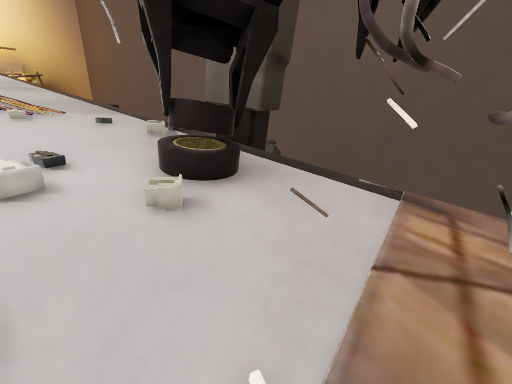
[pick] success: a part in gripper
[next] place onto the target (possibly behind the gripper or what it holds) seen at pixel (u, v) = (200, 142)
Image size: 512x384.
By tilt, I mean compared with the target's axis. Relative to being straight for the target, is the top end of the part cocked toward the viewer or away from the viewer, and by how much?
Away from the viewer, 10°

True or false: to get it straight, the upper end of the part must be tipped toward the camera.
True

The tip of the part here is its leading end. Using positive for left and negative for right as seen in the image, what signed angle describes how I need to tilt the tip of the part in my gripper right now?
-4°

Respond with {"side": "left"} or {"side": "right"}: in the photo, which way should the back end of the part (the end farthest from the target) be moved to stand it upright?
{"side": "left"}

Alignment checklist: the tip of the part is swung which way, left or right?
left
